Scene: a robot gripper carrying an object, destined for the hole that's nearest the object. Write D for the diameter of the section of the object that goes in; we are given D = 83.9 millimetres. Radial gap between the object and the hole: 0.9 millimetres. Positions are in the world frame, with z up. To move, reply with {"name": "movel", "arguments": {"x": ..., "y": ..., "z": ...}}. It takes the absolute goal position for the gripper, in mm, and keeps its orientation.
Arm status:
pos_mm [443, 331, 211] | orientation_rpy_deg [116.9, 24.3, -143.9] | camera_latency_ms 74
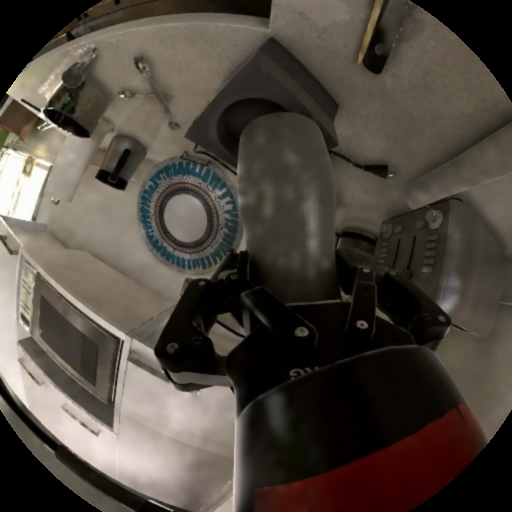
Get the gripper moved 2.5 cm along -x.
{"name": "movel", "arguments": {"x": 418, "y": 331, "z": 211}}
